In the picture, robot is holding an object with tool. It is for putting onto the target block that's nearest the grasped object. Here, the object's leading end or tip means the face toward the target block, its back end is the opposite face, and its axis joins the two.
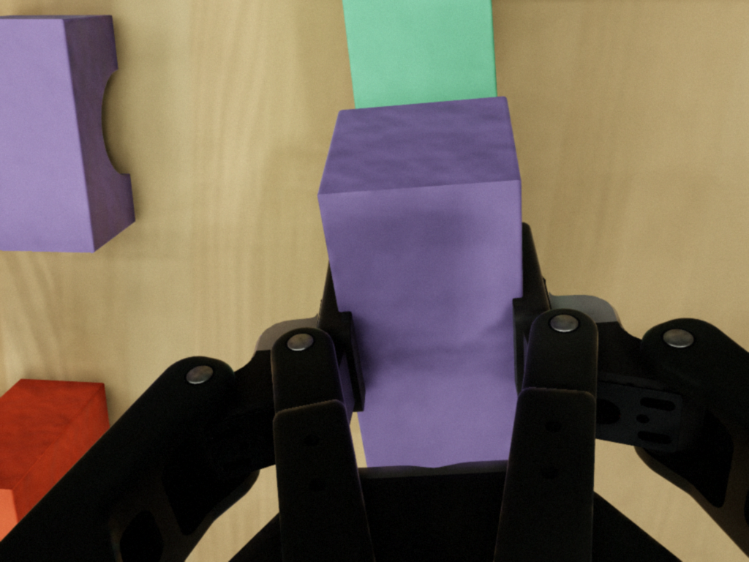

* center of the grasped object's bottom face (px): (434, 246)
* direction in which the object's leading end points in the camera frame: [0.07, -0.58, 0.81]
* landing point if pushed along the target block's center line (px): (435, 221)
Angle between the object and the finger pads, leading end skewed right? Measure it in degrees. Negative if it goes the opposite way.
2
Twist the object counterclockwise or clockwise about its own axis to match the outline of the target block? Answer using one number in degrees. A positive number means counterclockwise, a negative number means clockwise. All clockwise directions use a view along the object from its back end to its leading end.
1
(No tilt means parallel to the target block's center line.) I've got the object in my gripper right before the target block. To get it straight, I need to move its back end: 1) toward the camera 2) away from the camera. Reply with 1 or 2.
1
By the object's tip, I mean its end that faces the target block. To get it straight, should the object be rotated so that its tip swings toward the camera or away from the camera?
Away from the camera
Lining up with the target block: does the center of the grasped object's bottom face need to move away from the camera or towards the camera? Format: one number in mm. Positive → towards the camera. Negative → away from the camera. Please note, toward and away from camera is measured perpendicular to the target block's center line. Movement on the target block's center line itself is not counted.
0.1
